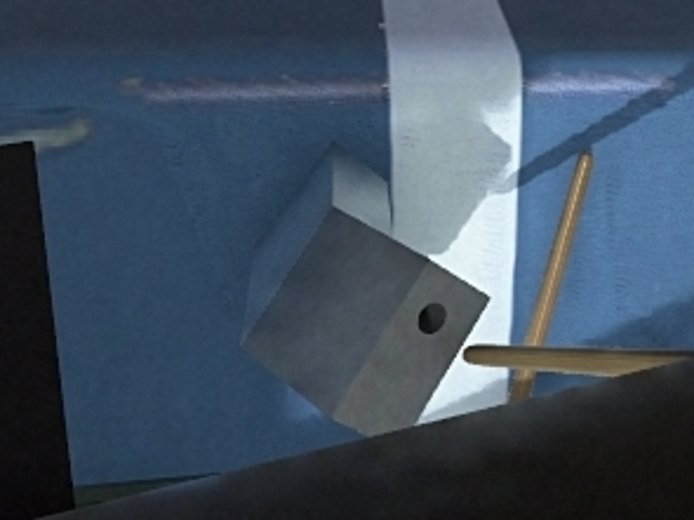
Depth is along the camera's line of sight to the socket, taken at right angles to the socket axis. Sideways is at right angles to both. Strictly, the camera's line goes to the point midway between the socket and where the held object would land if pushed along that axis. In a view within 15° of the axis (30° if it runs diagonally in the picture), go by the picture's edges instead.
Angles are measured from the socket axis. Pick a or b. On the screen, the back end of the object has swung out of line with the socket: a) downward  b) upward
b
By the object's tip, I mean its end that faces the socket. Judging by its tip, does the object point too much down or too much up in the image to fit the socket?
down
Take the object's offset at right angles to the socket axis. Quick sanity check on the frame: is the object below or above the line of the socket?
Below
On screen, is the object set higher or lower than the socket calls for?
lower
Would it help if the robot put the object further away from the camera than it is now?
No
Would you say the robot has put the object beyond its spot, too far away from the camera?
Yes
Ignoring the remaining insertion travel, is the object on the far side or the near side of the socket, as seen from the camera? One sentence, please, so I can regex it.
It is on the far side.
